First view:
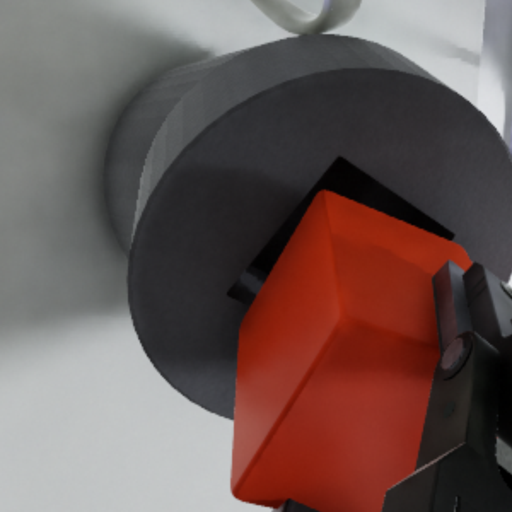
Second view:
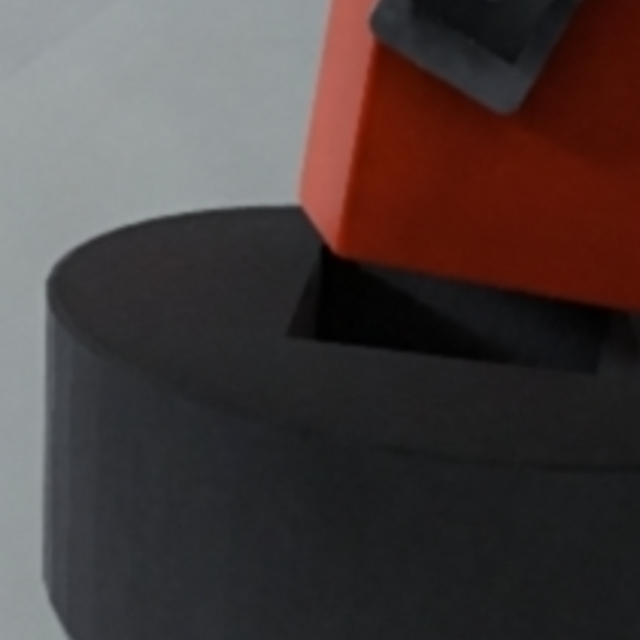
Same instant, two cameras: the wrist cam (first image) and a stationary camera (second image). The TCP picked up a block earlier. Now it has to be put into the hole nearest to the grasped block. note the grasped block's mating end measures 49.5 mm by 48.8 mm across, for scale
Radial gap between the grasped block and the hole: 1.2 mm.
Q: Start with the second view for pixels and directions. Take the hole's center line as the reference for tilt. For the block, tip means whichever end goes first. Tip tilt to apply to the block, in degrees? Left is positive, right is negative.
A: -5°
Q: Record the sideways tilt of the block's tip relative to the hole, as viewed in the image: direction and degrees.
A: Left, 5°
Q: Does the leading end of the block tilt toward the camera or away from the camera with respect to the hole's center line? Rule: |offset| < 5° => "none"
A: Toward
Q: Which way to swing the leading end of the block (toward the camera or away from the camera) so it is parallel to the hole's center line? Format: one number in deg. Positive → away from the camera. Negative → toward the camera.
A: 7
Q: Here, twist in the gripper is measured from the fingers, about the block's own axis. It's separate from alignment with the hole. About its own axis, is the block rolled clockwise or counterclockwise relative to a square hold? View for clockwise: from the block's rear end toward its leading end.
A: Counterclockwise
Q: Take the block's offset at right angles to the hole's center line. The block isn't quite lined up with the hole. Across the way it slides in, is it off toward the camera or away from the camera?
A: away
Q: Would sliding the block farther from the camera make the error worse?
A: Yes
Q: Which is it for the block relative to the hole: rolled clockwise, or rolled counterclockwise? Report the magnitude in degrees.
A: 12° counterclockwise
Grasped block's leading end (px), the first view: [353, 284]
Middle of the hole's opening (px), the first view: [347, 263]
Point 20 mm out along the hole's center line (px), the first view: [366, 305]
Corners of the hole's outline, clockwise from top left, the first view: [338, 154], [456, 235], [354, 358], [225, 294]
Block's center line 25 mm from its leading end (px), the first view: [366, 349]
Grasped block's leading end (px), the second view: [469, 256]
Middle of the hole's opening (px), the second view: [471, 306]
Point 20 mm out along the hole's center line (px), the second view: [487, 179]
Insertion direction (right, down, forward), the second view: [-0.16, 0.92, 0.36]
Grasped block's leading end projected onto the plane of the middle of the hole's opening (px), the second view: [463, 301]
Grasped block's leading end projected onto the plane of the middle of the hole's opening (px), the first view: [346, 269]
